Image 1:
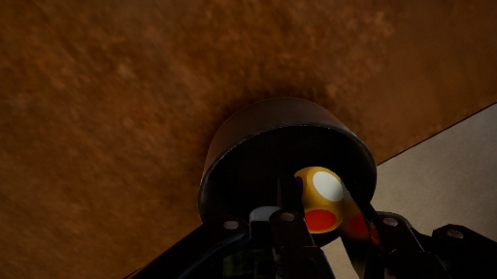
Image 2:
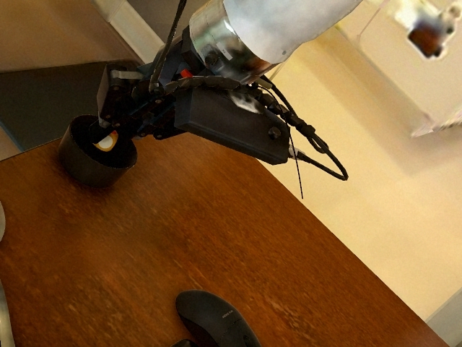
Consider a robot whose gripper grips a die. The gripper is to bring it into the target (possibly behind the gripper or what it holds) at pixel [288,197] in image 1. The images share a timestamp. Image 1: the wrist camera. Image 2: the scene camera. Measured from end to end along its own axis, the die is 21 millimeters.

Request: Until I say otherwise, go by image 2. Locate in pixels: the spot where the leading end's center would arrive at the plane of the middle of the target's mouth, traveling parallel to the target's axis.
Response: (98, 147)

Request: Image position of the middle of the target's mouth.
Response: (103, 141)

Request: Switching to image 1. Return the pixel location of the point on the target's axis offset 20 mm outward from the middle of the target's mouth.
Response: (297, 227)

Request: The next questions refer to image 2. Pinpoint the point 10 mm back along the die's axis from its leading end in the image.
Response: (104, 138)

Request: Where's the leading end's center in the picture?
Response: (99, 145)

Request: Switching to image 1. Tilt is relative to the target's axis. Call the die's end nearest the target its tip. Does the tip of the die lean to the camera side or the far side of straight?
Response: It leans to the camera side, by 9°.

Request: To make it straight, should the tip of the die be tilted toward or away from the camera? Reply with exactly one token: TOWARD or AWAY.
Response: AWAY

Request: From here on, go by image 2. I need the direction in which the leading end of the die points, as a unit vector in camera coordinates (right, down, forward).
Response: [-0.56, 0.78, 0.27]

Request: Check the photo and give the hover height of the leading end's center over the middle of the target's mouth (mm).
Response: 2.4 mm

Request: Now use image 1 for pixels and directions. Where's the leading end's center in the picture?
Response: (313, 180)

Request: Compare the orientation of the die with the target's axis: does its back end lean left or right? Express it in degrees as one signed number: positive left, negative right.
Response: 10

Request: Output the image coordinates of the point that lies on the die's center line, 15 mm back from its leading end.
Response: (316, 207)

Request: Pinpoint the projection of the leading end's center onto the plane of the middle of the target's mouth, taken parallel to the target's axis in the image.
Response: (312, 177)

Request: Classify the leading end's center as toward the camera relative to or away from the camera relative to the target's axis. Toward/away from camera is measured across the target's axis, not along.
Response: toward

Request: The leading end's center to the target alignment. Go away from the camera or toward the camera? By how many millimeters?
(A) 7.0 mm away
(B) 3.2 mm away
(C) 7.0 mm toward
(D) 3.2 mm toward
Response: A

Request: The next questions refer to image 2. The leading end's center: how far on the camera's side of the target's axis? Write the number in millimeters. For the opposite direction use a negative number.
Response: 15.0

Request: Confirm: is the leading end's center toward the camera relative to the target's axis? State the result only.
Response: yes

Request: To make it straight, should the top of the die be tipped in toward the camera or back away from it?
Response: It should be tipped 14 degrees in toward the camera.

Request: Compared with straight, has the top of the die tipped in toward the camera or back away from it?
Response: It has tipped 14 degrees back away from the camera.
